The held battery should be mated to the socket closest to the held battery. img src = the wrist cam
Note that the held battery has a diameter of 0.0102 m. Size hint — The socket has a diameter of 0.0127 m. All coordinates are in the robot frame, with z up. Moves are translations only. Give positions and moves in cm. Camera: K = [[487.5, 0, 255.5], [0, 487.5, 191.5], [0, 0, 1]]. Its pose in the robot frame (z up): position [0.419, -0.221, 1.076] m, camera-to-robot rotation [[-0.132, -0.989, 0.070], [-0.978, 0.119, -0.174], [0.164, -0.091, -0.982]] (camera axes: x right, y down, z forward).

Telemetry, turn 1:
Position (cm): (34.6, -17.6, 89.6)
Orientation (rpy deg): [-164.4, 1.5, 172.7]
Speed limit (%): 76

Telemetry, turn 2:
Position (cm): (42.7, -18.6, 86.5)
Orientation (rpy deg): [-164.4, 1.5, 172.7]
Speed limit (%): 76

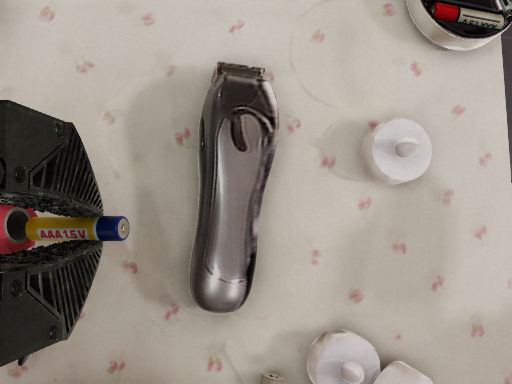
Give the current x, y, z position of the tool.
(42.7, -18.6, 86.5)
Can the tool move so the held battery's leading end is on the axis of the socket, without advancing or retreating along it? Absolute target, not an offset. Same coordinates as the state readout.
(42.9, -18.4, 86.8)
